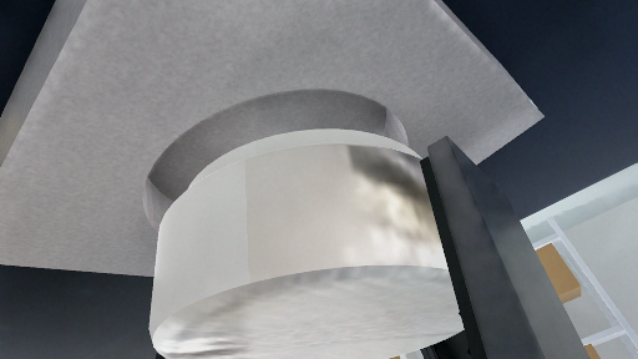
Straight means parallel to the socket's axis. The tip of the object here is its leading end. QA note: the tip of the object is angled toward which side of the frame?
Right
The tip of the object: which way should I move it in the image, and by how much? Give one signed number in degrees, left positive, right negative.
10°
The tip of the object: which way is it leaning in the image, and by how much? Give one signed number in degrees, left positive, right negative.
-10°
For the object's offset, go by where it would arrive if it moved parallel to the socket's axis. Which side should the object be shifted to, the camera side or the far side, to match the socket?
The far side, 4.2 mm.
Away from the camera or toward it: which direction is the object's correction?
Away from the camera.
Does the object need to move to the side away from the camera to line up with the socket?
Yes
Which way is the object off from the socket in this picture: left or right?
right
